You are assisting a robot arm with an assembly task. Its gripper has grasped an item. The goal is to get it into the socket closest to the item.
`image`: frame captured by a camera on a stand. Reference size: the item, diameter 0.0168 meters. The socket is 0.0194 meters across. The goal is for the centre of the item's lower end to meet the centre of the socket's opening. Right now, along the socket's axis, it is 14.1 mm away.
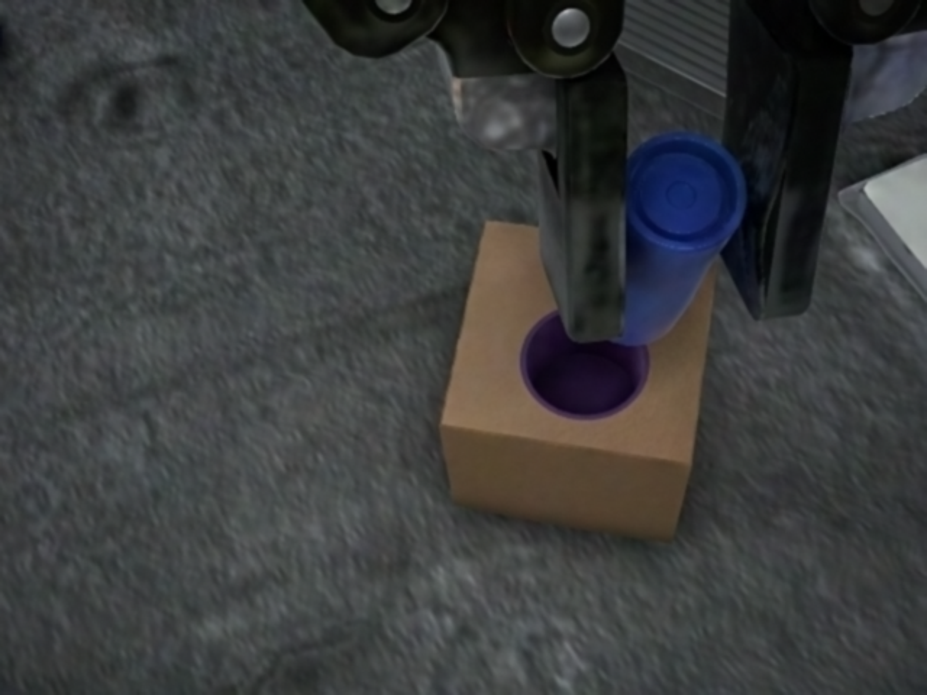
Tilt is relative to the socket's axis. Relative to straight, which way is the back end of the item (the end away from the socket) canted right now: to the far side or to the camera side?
Camera side

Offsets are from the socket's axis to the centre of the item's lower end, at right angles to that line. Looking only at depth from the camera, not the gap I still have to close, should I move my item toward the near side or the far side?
Toward the near side.

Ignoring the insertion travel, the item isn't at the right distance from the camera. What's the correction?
Bring it closer to the camera.

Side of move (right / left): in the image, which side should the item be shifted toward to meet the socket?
Left

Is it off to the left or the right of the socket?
right

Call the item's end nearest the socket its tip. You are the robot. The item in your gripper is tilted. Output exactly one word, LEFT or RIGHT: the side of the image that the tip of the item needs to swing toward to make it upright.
RIGHT

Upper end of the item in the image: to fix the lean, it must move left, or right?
left
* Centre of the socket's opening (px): x=584, y=361
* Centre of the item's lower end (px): x=630, y=294
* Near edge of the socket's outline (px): x=579, y=414
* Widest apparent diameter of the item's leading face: 107 px
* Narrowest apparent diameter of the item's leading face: 100 px
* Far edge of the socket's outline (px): x=589, y=309
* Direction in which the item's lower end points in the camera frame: [-0.03, 0.25, 0.97]
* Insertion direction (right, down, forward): [0.06, 0.45, 0.89]
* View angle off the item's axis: 19°
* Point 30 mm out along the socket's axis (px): x=589, y=269
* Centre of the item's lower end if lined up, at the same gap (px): x=586, y=320
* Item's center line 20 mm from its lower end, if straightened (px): x=637, y=226
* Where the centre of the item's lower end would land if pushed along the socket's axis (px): x=625, y=336
